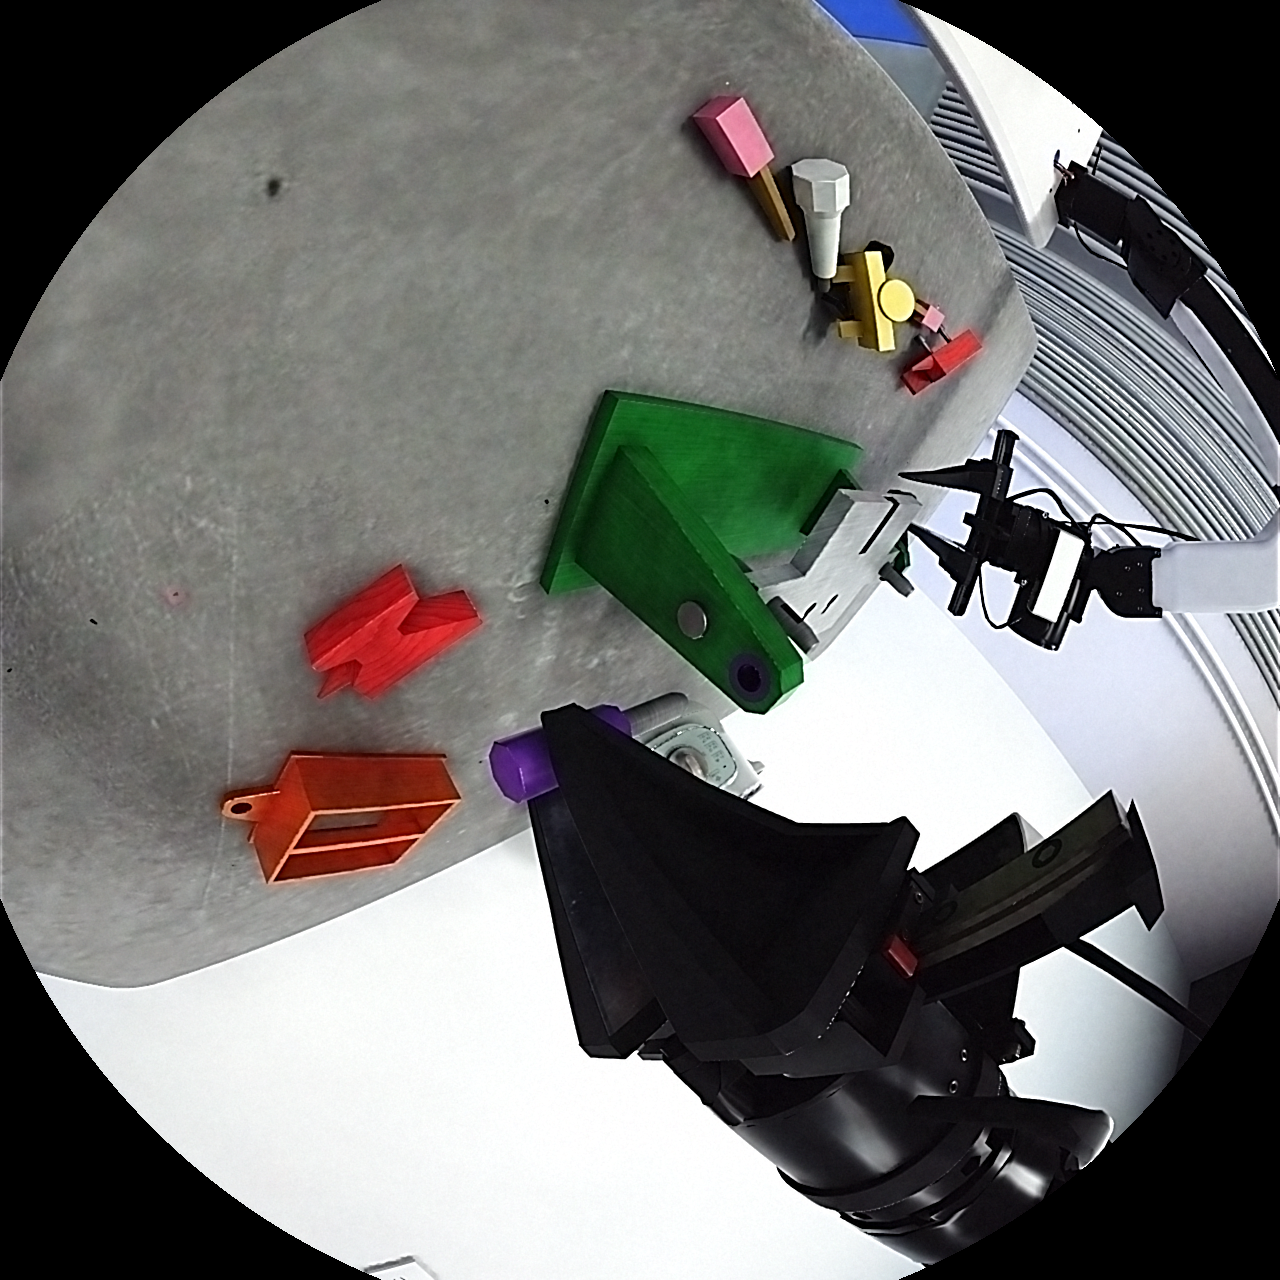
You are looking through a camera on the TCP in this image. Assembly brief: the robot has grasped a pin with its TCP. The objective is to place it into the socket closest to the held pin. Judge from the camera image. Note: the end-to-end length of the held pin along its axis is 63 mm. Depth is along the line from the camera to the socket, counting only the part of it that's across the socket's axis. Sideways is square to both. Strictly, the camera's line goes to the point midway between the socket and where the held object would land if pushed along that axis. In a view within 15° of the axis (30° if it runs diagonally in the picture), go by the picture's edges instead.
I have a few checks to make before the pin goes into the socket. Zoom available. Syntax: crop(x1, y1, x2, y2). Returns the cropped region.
crop(600, 590, 790, 780)
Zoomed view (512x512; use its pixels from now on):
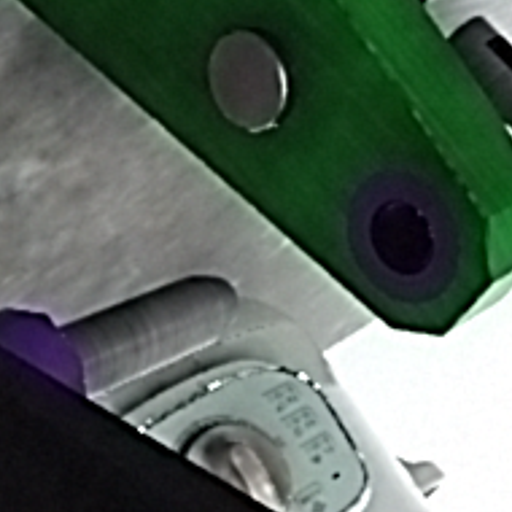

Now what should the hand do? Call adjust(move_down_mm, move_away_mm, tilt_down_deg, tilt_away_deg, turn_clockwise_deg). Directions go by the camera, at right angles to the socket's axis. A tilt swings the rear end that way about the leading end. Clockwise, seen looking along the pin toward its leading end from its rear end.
adjust(2.7, -1.7, 1, 7, 0)
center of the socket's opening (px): [402, 237]
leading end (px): [220, 300]
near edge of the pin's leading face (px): [240, 291]
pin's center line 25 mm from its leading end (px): [66, 365]
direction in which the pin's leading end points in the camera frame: [0.68, -0.17, 0.71]
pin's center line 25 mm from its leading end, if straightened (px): [51, 376]
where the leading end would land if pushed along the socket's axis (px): [384, 223]
